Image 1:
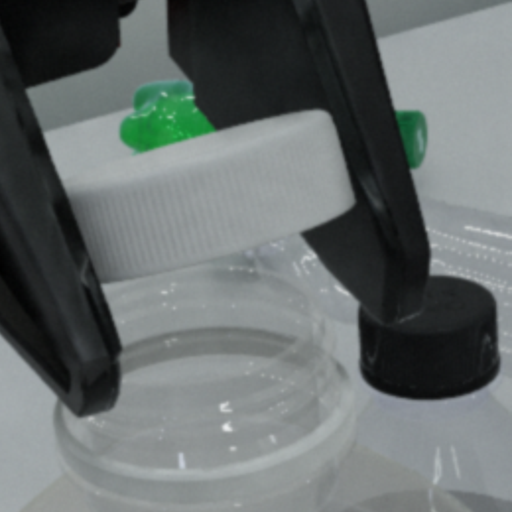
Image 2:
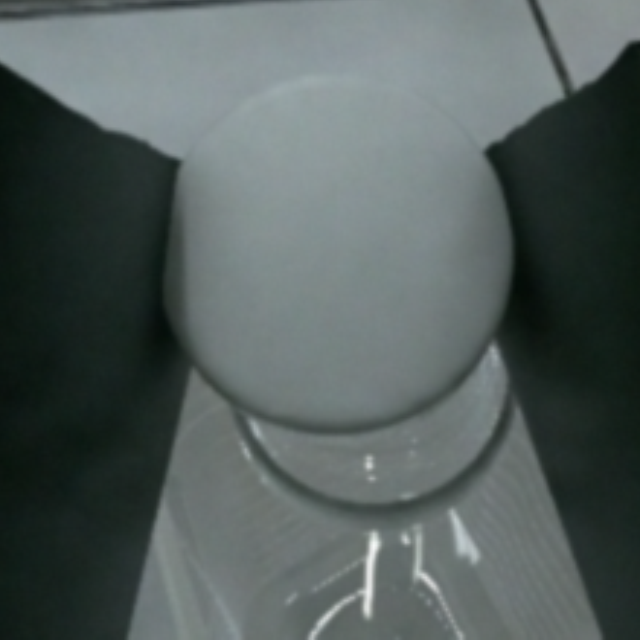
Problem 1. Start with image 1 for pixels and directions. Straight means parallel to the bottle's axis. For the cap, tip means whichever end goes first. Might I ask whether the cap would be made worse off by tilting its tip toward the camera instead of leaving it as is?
Yes
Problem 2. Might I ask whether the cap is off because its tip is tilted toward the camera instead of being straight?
Yes
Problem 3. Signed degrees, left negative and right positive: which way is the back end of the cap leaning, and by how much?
-7.9°
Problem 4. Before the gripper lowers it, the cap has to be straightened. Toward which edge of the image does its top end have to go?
Right
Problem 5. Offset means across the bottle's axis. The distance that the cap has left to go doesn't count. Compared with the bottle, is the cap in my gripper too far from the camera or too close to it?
It's too far from the camera.
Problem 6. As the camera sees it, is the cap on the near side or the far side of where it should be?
the far side
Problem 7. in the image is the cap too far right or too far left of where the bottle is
too far right
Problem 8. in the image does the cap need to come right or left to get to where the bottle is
left
